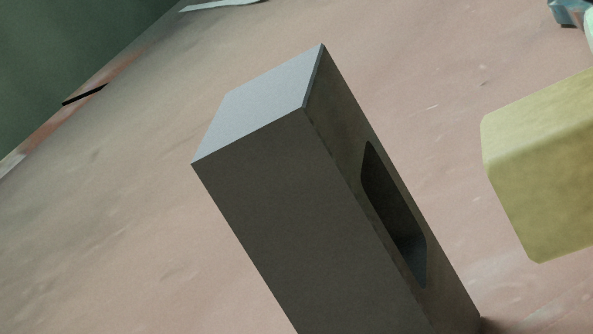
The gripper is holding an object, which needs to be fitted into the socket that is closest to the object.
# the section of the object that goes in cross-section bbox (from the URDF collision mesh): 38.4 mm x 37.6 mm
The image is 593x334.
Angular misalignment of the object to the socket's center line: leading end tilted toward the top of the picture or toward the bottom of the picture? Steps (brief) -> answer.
Leading end at [503, 191]
20 mm back along its center line: [567, 165]
If it were straight, that would be at [565, 162]
The difference has a component of 3.8 px toward the bottom of the picture
At about 3.45 px/mm, that's 3.8 / 3.45 = 1.1 mm
Its tail end leans asin(1.1 / 20) = 3° that way, so its leading end points toward the top of the picture
Answer: up

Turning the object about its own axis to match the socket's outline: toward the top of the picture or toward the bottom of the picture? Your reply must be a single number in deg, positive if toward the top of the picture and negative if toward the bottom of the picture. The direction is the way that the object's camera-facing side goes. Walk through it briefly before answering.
Across its leading end, its midline runs from [478, 140] to [528, 240]
Matched to the socket, that would run from [478, 139] to [528, 242]
So it's rolled about 4° toward the bottom of the picture
Answer: 4

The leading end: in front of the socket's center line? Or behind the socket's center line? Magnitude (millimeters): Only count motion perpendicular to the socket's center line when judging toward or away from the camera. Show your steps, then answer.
Leading end at [503, 191], socket at [395, 212]
Gap along the axis ≈ 29.8 mm
Pushed straight in, it lands at [414, 233]
Its miss has a component of 8.7 px away from the viewer
Scale that way ≈ 0.73 px/mm
Offset = 8.7 / 0.73 = 11.9 mm
Answer: behind, 11.9 mm

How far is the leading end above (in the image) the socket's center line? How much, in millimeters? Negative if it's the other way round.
-7.9

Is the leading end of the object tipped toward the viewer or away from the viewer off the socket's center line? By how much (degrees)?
away, 1 degree

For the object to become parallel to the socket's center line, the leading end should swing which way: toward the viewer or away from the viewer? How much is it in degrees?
toward, 1 degree

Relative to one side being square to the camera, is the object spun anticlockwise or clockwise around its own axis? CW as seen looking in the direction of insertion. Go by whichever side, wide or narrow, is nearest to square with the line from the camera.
anticlockwise
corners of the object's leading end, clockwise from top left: [476, 116], [524, 212], [532, 270], [480, 167]
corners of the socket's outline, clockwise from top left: [366, 135], [427, 238], [425, 296], [359, 183]
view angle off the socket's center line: 77 degrees
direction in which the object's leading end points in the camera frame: [-0.88, 0.38, 0.29]
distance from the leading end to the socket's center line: 14.3 mm
